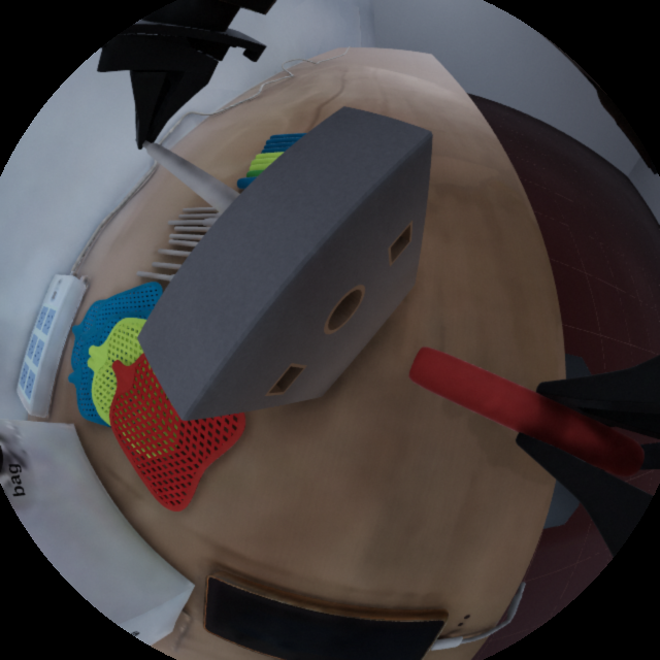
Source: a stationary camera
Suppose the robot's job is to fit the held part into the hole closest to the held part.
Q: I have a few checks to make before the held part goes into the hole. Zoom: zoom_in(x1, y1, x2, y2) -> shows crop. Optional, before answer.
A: zoom_in(280, 190, 580, 490)
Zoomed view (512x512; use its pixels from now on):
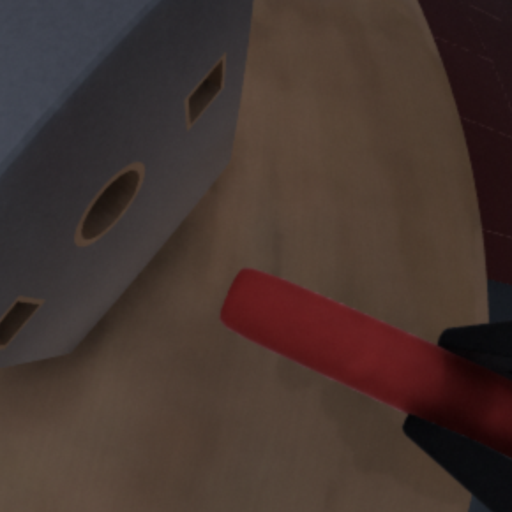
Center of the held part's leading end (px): (231, 294)
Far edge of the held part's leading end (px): (234, 295)
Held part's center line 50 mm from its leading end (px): (456, 395)
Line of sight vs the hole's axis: 72°
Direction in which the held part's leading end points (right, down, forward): [-0.80, -0.36, 0.48]
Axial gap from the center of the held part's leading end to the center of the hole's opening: 28 mm
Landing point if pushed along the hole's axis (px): (122, 206)
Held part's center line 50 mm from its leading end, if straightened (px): (404, 444)
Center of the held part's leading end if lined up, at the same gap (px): (227, 299)
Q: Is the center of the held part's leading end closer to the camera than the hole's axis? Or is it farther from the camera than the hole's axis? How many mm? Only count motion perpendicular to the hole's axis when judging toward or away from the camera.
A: Farther, 6 mm
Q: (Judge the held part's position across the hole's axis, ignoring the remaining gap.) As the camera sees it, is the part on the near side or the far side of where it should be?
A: the far side
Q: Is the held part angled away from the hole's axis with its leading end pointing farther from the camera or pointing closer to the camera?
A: Farther
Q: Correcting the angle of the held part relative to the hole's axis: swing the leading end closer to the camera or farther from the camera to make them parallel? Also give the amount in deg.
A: Closer, 10°
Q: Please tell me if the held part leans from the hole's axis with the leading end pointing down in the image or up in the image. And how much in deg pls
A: Down, 15°
